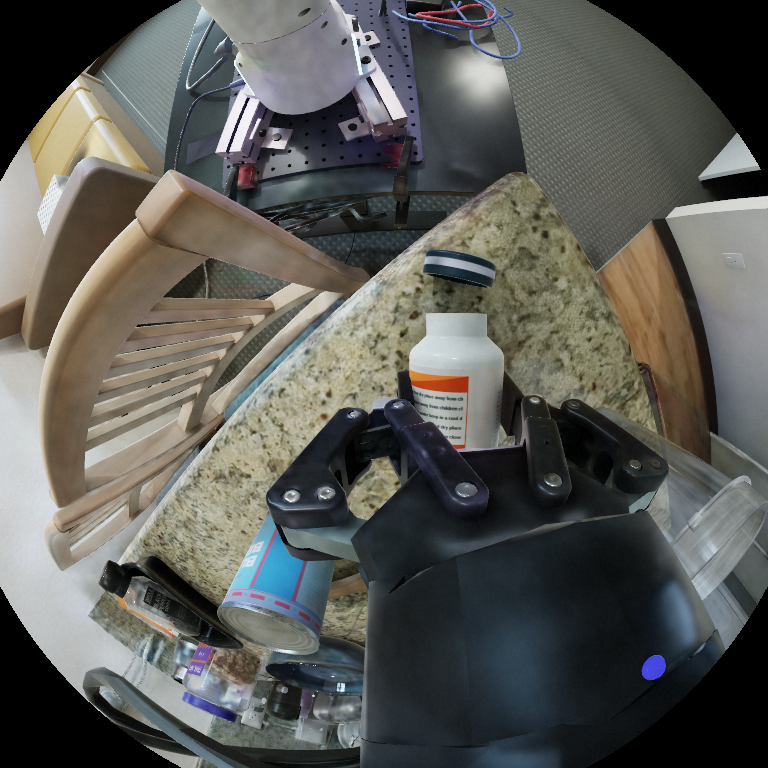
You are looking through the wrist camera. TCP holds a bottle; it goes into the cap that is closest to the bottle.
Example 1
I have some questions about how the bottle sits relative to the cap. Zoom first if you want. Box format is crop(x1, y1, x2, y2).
crop(330, 260, 580, 510)
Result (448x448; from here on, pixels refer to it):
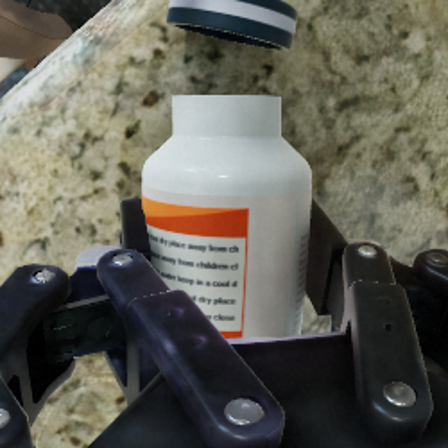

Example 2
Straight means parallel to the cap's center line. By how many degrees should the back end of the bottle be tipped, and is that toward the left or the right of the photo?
13°, toward the left.

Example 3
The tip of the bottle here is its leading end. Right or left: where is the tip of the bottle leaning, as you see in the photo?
left

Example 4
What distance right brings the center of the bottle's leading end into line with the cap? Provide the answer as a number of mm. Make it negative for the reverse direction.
-3.1

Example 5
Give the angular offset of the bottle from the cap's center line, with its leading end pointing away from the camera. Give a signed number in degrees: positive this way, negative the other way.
4

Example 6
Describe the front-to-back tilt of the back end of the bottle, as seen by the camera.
Leaning toward the camera

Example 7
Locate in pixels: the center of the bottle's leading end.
[226, 96]

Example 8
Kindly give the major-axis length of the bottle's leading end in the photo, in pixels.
109

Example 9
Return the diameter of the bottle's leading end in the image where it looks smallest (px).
3

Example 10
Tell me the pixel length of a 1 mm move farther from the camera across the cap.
0.2

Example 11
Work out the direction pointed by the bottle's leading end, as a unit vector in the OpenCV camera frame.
[-0.03, -0.98, -0.21]

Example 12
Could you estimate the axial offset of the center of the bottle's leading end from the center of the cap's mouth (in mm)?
18.0

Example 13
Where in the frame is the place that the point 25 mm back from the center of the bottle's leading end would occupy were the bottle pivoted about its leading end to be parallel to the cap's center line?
[208, 178]

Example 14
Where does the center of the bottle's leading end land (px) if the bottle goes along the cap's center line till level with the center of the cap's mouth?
[239, 35]

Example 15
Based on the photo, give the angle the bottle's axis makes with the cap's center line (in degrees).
13
